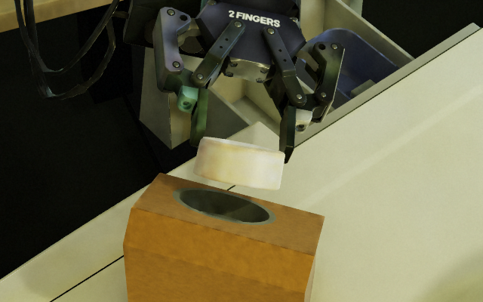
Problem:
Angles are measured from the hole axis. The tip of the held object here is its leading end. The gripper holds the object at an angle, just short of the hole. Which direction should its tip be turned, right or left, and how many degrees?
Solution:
Left, 3 degrees

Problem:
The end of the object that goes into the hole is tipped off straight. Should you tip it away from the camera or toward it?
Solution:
away

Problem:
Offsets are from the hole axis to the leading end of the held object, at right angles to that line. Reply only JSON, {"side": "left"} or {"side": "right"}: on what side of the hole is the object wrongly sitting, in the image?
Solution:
{"side": "right"}

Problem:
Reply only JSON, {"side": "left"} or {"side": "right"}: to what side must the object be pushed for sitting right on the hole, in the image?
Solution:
{"side": "left"}

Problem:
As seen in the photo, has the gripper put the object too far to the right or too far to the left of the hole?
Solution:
It has put it too far to the right.
